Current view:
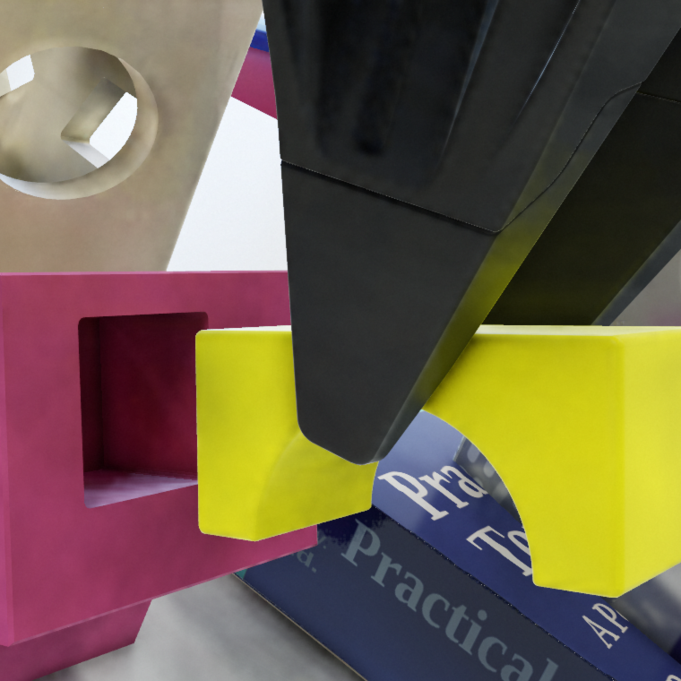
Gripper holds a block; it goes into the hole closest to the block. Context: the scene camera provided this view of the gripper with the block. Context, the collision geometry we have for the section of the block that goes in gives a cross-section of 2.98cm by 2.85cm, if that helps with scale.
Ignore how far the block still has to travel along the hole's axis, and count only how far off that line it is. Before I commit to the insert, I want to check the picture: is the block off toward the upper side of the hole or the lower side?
It's off toward the lower side in the picture.

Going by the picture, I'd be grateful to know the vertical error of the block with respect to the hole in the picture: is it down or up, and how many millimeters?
Down, 1.7 mm

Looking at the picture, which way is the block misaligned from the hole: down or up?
Down

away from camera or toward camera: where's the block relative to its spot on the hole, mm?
toward camera, 4.9 mm
